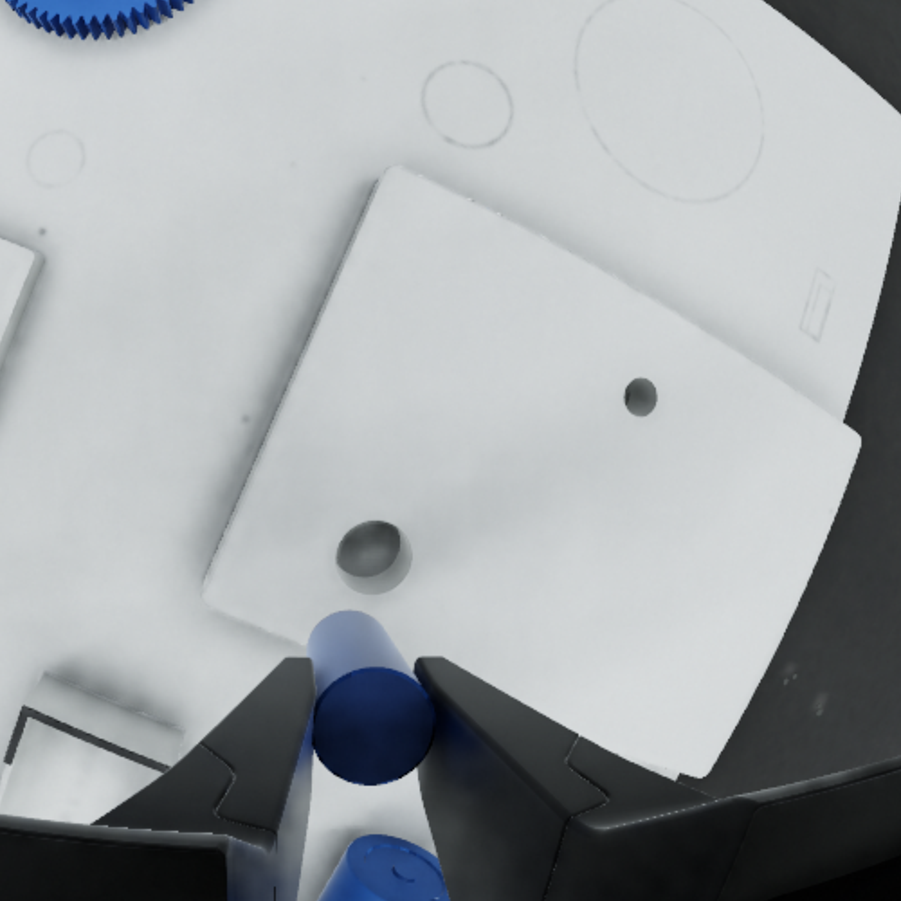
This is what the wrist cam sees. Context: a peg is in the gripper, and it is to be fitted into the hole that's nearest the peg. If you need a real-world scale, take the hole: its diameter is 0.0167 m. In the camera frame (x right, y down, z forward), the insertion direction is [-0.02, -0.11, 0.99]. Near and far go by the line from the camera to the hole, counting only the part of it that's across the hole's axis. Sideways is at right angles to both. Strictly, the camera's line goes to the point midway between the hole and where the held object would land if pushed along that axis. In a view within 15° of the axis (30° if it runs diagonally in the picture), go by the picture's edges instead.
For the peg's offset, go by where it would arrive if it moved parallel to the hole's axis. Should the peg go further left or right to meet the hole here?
right
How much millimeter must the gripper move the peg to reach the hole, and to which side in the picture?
12 mm to the right
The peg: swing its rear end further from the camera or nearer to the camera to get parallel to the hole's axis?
Further
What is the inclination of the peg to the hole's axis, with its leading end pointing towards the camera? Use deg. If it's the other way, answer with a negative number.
-11
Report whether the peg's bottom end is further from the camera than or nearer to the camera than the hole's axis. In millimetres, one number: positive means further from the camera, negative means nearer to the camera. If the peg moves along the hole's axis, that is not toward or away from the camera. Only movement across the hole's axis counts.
7
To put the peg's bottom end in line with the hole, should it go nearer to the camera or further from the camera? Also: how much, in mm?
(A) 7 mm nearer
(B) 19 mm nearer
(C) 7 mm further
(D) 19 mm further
A
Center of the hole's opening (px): (374, 558)
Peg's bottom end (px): (348, 650)
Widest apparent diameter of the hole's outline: 77 px
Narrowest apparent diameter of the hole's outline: 71 px
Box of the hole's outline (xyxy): [336, 521, 411, 594]
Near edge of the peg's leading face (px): (331, 612)
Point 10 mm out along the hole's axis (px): (381, 570)
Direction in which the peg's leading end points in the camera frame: [0.03, 0.07, 1.00]
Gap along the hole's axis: 25 mm
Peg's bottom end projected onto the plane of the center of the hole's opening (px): (335, 609)
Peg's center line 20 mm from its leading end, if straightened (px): (361, 695)
